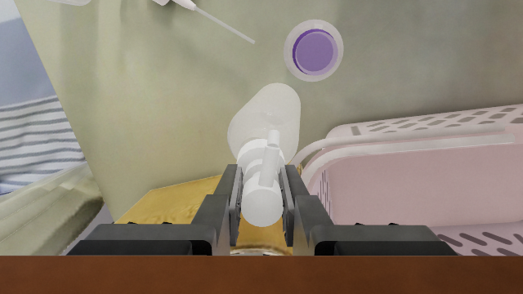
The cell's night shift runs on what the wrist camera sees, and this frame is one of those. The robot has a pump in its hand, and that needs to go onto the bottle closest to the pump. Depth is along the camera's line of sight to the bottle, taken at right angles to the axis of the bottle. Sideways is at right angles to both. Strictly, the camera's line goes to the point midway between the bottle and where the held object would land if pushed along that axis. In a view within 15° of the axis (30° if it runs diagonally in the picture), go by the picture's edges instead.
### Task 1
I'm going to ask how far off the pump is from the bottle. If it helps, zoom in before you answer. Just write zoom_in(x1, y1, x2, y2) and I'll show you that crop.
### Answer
zoom_in(180, 80, 330, 230)
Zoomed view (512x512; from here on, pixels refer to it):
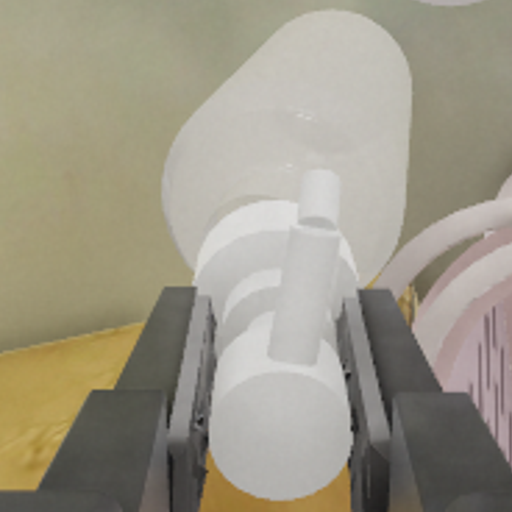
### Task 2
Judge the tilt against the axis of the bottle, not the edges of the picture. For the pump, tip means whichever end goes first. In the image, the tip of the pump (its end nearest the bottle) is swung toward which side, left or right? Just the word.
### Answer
left
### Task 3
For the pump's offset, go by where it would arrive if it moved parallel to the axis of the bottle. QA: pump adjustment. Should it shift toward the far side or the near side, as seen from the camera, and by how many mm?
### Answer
Near side, 0.9 mm
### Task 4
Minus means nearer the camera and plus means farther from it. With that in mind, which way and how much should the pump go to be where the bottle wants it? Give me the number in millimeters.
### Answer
-0.9 mm
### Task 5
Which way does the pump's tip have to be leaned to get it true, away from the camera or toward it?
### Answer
Toward
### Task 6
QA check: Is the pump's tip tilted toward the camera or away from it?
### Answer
The tip is tilted 7° away from the camera.
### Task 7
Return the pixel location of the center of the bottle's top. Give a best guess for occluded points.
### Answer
[271, 223]
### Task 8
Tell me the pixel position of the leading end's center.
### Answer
[275, 276]
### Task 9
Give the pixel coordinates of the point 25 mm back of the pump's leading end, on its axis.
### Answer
[279, 335]
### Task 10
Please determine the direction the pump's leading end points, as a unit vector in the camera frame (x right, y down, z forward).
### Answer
[-0.02, -0.26, 0.96]
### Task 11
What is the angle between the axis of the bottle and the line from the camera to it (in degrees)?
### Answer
21
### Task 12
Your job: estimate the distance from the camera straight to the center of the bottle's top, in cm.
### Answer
17.0 cm
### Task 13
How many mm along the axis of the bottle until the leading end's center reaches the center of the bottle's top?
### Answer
18.2 mm
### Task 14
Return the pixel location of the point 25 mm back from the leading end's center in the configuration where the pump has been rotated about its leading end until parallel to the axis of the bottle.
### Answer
[248, 346]
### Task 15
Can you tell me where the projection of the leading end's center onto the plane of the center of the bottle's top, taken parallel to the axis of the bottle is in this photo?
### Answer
[290, 237]
